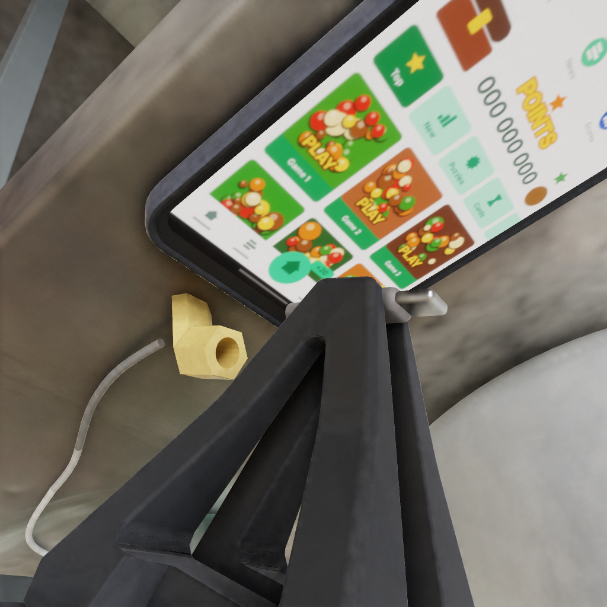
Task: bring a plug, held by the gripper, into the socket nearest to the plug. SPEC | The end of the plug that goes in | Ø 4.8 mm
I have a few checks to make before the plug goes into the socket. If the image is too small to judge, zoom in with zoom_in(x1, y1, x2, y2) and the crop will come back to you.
zoom_in(180, 240, 330, 390)
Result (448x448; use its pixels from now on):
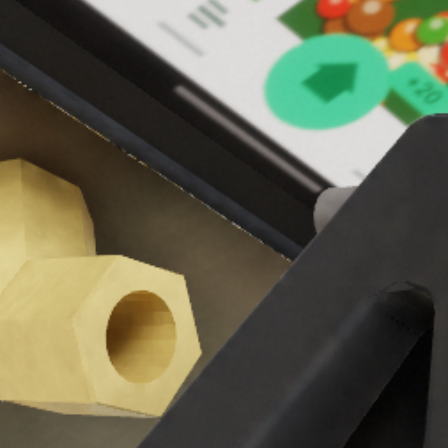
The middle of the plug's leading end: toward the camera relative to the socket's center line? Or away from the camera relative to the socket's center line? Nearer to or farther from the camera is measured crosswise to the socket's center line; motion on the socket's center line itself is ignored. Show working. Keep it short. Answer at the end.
Leading end at (333,218), socket at (141,336)
Gap along the axis ≈ 25.9 mm
Pushed straight in, it lands at (117,234)
Its miss has a component of 21.4 px toward the camera
Scale that way ≈ 8.45 px/mm
Offset = 21.4 / 8.45 = 2.5 mm
So: Toward
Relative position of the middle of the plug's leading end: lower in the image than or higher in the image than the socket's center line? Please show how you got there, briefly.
Leading end at (333,218), socket at (141,336)
Gap along the axis ≈ 25.9 mm
Pushed straight in, it lands at (117,234)
Its miss has a component of 103.8 px up in the image
Scale that way ≈ 11.08 px/mm
Offset = 103.8 / 11.08 = 9.4 mm
So: Higher
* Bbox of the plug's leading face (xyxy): [313, 188, 353, 248]
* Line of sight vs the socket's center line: 42°
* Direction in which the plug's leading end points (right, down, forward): [-0.77, 0.07, 0.63]
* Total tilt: 0°
